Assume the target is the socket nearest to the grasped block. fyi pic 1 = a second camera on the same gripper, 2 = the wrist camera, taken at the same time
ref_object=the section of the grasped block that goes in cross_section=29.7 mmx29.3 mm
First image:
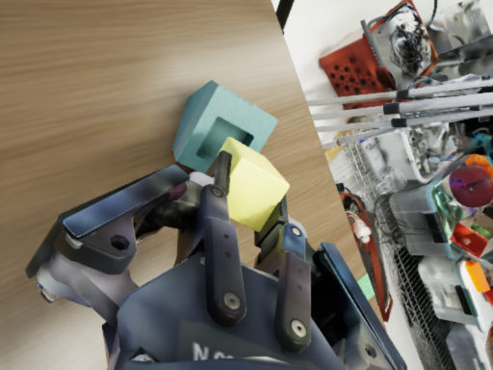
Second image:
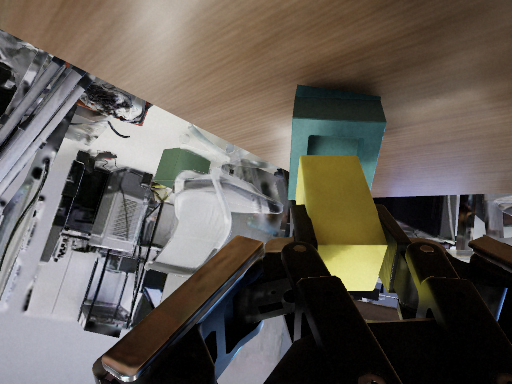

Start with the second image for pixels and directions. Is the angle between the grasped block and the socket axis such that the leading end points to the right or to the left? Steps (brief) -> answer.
Leading end at (325, 178)
50 mm back along its center line: (342, 252)
If it were straight, that would be at (326, 250)
The difference has a component of 15.3 px to the right
At about 2.44 px/mm, that's 15.3 / 2.44 = 6.3 mm
Its back end leans asin(6.3 / 50) = 7° that way, so its leading end points to the left
=> left
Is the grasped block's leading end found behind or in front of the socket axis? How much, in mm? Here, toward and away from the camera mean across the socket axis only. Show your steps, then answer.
The second image: leading end at (325, 178), socket at (333, 159)
The first image: leading end at (236, 166), socket at (225, 145)
Let g be the gap along the axis, d the offset away from the second image's camera, and s the offset to the right in the second image
s ≈ -4.6 mm
In the second image it looks 9.4 mm out along the axis: 0.56 g + 0.83 d + 0.02 s = 9.4
In the first image it looks 15.0 mm out along the axis: 0.33 g - 0.52 d - 0.79 s = 15.0
Solving: g = 25.4 mm, d = -5.7 mm
=> in front, 5.7 mm
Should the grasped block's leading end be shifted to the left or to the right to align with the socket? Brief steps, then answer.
Leading end at (325, 178), socket at (333, 159)
Gap along the axis ≈ 25.2 mm
Pushed straight in, it lands at (324, 151)
Its miss has a component of 8.0 px to the left
Scale that way ≈ 1.77 px/mm
Offset = 8.0 / 1.77 = 4.5 mm
=> right
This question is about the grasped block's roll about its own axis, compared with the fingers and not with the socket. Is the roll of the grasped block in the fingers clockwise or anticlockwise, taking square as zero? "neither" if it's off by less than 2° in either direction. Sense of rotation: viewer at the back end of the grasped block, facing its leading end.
neither
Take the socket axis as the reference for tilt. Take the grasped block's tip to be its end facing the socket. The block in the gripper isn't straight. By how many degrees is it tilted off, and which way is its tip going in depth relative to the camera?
2°, tip toward the camera
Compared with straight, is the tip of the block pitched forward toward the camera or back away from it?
The tip is pitched forward toward the camera.
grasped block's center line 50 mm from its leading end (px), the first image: (247, 190)
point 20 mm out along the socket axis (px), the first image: (231, 154)
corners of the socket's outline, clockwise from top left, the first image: (217, 115), (255, 136), (232, 173), (195, 155)
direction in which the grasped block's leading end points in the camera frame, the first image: [-0.15, -0.30, 0.94]
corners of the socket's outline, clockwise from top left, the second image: (308, 134), (365, 138), (355, 182), (304, 179)
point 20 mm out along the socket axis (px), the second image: (334, 180)
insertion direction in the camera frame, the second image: [0.13, -0.63, 0.76]
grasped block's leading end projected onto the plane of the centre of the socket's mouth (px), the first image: (228, 155)
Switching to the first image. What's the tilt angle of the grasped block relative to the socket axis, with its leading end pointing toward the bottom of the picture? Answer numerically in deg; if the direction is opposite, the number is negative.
5
